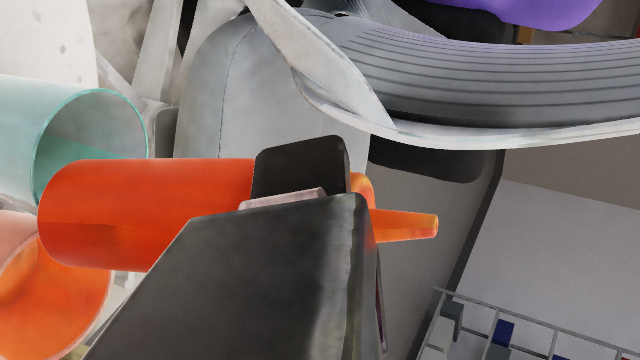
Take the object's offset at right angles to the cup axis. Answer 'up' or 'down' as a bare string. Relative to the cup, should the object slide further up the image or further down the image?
up
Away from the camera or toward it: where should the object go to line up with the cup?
Away from it
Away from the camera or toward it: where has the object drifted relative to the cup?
Toward it
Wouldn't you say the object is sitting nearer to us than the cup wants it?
Yes
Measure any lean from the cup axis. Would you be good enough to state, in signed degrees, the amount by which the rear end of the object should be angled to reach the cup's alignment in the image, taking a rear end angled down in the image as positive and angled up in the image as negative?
+9.0°
